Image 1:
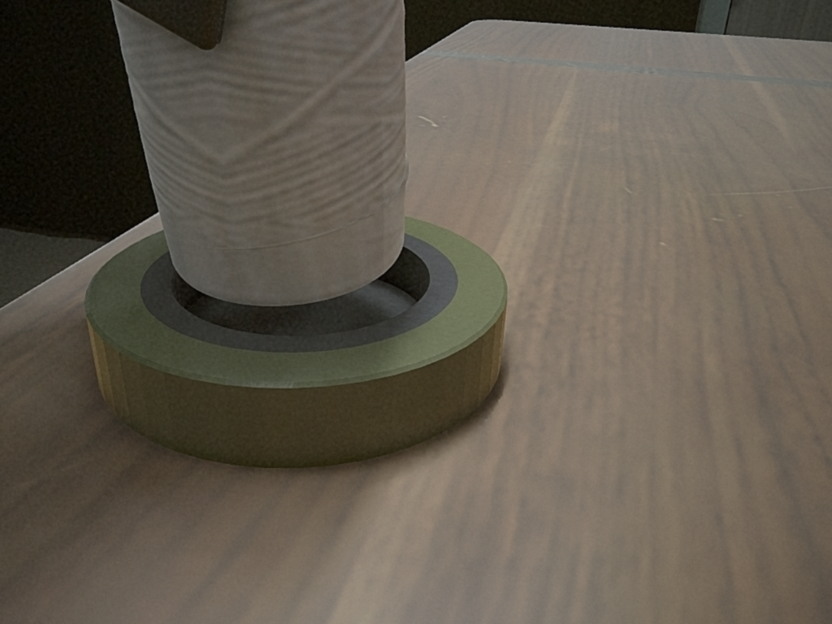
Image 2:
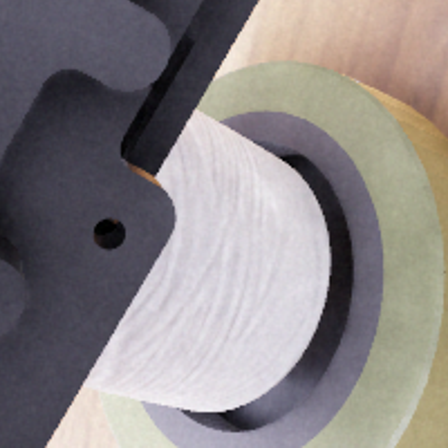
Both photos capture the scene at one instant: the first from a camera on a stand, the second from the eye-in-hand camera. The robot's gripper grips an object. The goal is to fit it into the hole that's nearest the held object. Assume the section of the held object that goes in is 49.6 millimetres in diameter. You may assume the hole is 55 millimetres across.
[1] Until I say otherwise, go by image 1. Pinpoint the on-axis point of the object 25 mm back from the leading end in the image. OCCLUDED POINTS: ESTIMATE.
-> (278,142)
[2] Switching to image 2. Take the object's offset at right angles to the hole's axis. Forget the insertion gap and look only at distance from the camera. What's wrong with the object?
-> Too close to the camera.
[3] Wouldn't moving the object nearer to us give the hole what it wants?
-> No
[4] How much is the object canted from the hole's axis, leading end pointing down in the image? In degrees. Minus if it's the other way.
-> 5
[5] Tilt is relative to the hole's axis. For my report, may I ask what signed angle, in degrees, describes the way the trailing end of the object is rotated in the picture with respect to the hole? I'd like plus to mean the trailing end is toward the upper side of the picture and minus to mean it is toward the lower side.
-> +5°
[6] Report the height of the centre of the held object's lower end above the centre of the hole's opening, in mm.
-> 4.0 mm
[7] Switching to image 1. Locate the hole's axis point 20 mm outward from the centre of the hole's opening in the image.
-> (299,184)
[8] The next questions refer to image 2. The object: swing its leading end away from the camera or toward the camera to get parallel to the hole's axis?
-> Toward
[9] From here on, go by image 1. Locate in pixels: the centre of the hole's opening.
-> (303,273)
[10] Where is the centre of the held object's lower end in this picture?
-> (291,254)
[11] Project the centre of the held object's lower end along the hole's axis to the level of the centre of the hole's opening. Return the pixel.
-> (292,271)
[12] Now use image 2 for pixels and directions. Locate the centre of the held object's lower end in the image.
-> (228,278)
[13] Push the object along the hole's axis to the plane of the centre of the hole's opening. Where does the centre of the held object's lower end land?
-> (243,282)
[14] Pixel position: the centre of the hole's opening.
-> (233,279)
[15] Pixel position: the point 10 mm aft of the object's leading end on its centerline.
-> (192,264)
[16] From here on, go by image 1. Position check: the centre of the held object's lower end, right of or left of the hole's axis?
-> Left
